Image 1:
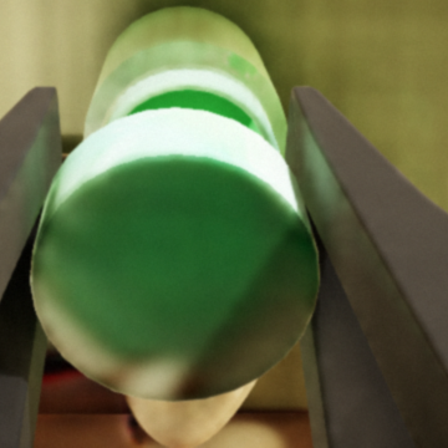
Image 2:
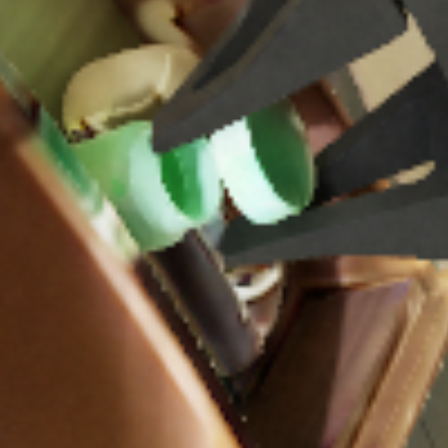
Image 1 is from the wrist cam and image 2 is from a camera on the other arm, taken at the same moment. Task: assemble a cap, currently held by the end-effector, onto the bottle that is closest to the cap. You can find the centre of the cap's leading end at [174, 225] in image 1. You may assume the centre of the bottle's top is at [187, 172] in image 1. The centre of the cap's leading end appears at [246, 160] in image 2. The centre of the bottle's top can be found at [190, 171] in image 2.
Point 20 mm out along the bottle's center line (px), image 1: [190, 233]
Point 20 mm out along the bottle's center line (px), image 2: [249, 151]
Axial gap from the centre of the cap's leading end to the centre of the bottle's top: 17.6 mm
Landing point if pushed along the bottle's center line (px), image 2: [194, 177]
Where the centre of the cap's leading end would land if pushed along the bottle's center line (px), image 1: [174, 172]
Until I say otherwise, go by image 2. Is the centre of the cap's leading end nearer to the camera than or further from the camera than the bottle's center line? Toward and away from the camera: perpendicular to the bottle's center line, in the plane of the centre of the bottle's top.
Further
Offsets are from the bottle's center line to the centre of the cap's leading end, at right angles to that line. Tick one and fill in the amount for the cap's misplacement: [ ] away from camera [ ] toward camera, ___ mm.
Away from camera, 0.9 mm
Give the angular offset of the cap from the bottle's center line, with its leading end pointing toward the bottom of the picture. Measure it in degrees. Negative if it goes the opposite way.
+4.8
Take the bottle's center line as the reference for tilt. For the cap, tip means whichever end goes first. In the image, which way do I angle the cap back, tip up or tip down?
Tip up
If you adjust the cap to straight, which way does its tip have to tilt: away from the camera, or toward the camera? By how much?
Away from the camera, 8.2 degrees
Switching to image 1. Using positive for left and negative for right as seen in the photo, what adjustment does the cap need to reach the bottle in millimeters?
-1.8 mm
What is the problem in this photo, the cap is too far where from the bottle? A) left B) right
A
